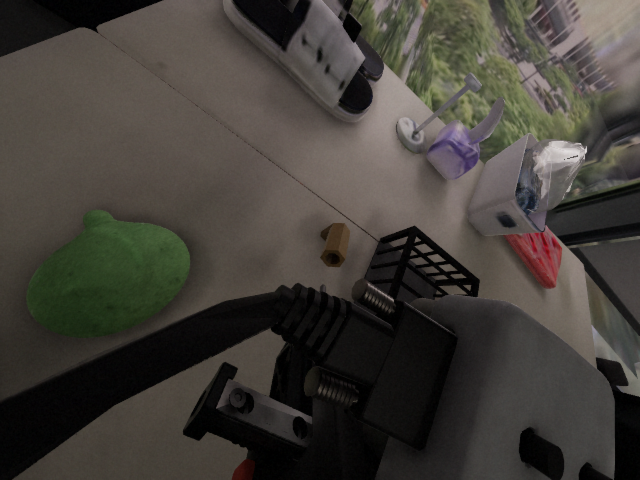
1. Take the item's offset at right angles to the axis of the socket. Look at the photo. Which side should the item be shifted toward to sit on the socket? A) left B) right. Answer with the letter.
B
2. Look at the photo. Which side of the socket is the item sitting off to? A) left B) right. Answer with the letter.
A
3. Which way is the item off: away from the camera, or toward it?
away
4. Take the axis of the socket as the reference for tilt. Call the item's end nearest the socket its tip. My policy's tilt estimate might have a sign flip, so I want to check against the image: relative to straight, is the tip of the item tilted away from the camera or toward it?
The tip is tilted away from the camera.
